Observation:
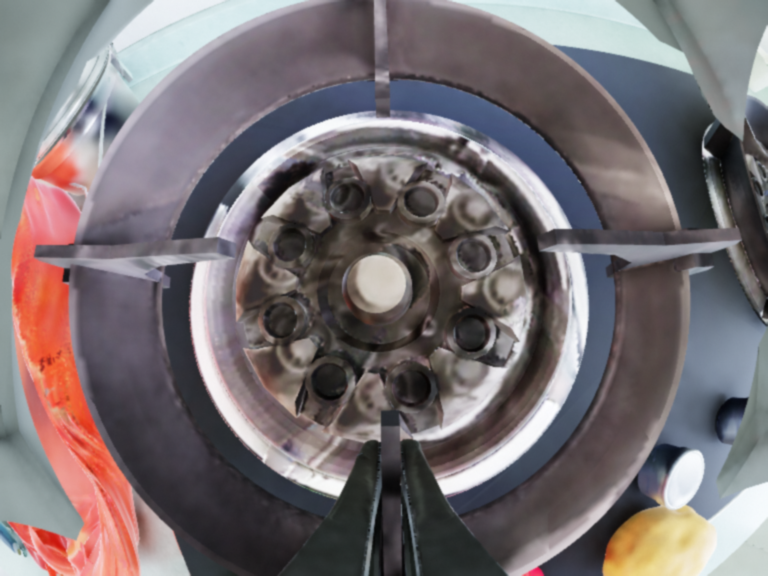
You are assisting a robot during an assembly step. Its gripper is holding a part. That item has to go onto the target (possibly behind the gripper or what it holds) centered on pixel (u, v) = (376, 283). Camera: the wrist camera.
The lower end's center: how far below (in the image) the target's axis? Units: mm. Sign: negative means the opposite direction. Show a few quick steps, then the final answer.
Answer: Lower end at (387, 277), target at (376, 283)
Gap along the axis ≈ 11.7 mm
Pushed straight on, it lands at (388, 282)
Its miss has a component of 0.8 px toward the top of the picture
Scale that way ≈ 2.23 px/mm
Offset = 0.8 / 2.23 = 0.4 mm
So: -0.4

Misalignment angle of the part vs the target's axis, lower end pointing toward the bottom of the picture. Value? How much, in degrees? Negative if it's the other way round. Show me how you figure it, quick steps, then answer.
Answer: Lower end at (387, 277)
50 mm back along its center line: (385, 234)
If it were straight, that would be at (383, 235)
The difference has a component of 1.1 px toward the top of the picture
At about 3.6 px/mm, that's 1.1 / 3.6 = 0.3 mm
Its top leans asin(0.3 / 50) = 0° that way
So: 0

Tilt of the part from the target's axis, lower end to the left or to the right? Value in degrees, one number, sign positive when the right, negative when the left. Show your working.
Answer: Lower end at (387, 277)
50 mm back along its center line: (385, 234)
If it were straight, that would be at (383, 235)
The difference has a component of 2.7 px to the right
At about 3.84 px/mm, that's 2.7 / 3.84 = 0.7 mm
Its top leans asin(0.7 / 50) = 1° that way, so its lower end points to the left
So: -1

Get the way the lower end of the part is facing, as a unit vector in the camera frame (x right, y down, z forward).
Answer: [0.02, 0.19, 0.98]
